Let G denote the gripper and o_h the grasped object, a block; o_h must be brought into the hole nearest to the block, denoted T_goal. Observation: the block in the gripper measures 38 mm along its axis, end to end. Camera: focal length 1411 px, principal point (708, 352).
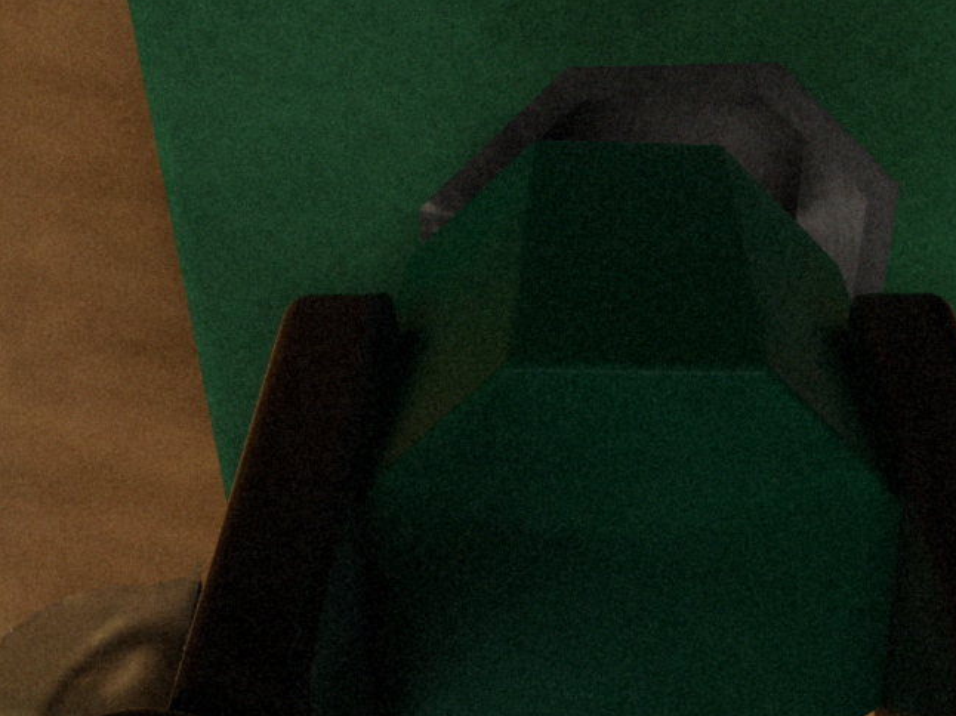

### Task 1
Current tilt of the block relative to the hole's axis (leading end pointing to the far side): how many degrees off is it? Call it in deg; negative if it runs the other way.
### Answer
9
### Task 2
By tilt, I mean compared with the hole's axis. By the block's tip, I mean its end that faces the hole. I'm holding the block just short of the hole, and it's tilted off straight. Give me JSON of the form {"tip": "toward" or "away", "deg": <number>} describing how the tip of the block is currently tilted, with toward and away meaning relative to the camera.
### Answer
{"tip": "away", "deg": 9}
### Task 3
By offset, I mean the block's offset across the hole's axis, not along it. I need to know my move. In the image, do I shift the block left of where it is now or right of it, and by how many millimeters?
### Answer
Right of it, 4.9 mm
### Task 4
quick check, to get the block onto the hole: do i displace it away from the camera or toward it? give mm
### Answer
away from the camera, 3.0 mm
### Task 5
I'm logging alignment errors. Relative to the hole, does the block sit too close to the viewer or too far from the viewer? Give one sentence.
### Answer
It sits too close to the viewer.
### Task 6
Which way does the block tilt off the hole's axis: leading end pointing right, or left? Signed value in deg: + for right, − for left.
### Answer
5
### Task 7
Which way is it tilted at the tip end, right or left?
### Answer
right
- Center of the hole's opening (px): (663, 279)
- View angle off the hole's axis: 35°
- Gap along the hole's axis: 11.4 mm
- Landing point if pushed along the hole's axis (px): (607, 267)
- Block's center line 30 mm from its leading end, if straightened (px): (681, 582)
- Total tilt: 11°
